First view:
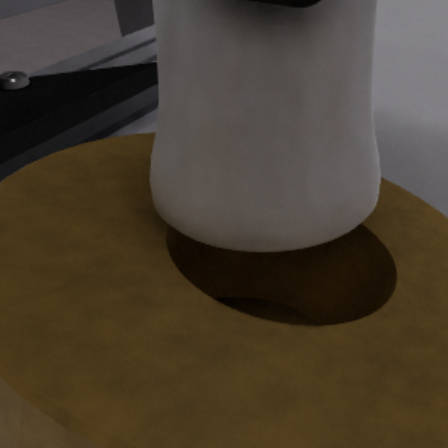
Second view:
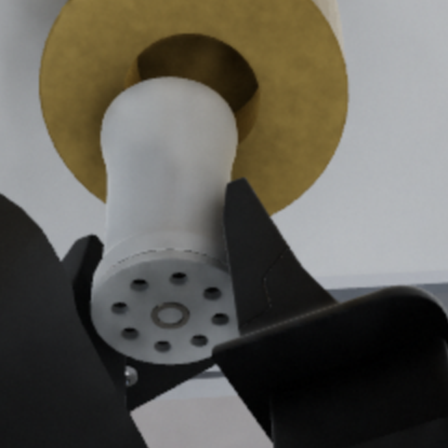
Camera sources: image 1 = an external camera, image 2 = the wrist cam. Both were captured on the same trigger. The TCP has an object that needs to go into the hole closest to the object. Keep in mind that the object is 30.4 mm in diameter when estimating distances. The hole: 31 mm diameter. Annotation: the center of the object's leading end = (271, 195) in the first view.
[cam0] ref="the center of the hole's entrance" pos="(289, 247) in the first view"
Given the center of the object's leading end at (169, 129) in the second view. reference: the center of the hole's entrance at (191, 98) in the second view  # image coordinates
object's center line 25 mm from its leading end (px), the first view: (270, 19)
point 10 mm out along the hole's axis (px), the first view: (309, 185)
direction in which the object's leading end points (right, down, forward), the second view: [-0.10, -0.66, 0.74]
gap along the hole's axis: 3.7 mm
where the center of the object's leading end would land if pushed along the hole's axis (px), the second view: (171, 122)
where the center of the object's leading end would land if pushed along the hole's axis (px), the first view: (265, 217)
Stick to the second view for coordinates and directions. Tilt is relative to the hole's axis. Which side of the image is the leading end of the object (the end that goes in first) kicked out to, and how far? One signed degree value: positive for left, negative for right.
9°
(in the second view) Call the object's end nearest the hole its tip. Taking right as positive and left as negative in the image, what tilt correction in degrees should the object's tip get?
9°
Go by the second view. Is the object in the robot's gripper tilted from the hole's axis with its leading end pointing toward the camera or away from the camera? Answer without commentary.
toward
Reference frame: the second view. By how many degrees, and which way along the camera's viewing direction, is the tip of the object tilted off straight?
11° toward the camera
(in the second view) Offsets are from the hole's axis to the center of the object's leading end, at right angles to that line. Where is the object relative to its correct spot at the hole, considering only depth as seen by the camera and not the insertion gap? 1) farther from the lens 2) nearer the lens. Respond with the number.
1
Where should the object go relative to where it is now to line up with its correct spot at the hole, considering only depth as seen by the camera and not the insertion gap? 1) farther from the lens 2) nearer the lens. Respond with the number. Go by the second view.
2
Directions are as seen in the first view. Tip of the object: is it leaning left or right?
Right.
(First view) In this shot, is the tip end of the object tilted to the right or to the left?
It's tilted to the right.
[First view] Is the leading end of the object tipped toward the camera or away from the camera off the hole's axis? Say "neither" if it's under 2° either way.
away
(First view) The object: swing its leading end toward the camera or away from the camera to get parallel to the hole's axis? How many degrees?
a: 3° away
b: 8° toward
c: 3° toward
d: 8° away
c
